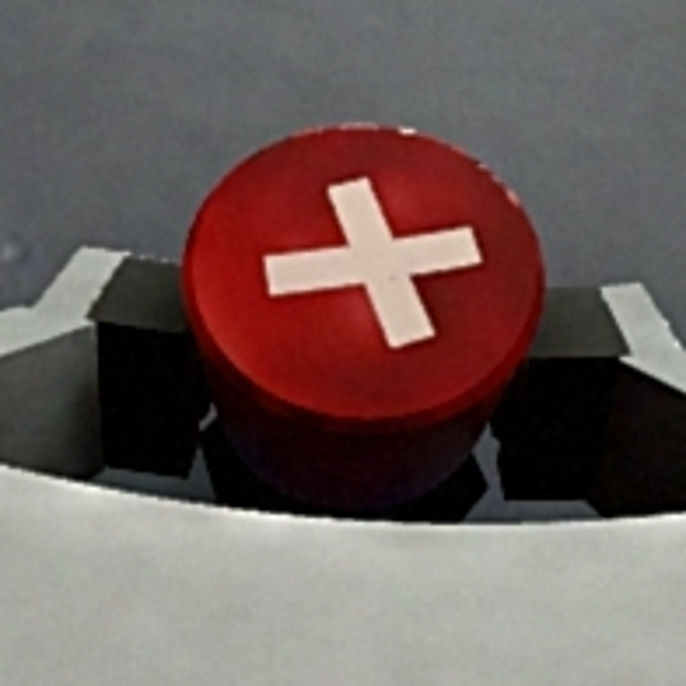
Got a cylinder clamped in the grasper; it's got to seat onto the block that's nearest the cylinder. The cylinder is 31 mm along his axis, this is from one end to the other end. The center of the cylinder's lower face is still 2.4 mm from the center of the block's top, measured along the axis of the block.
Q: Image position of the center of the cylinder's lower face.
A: (352, 385)
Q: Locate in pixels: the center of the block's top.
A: (342, 464)
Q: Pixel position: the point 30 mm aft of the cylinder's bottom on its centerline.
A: (364, 263)
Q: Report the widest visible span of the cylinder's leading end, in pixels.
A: 275 px
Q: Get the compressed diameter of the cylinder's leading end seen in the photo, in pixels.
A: 241 px
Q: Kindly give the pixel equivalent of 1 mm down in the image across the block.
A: 8.3
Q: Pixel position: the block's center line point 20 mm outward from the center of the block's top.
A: (345, 428)
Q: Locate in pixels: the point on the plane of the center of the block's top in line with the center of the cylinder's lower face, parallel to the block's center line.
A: (352, 390)
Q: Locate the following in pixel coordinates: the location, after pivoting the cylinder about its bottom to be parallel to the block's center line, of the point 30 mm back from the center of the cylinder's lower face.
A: (362, 293)
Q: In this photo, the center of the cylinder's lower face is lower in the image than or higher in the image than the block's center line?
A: higher
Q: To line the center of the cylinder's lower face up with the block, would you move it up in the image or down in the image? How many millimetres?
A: down, 9 mm
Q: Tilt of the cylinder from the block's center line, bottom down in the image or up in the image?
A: down
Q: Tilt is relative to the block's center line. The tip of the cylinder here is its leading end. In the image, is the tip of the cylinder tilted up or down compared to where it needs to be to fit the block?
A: down
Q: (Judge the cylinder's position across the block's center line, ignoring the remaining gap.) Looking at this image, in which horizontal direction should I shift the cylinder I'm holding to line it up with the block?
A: To the left.
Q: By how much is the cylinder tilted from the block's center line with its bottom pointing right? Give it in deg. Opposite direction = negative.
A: 0
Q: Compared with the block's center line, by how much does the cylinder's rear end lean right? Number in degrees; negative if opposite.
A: 0
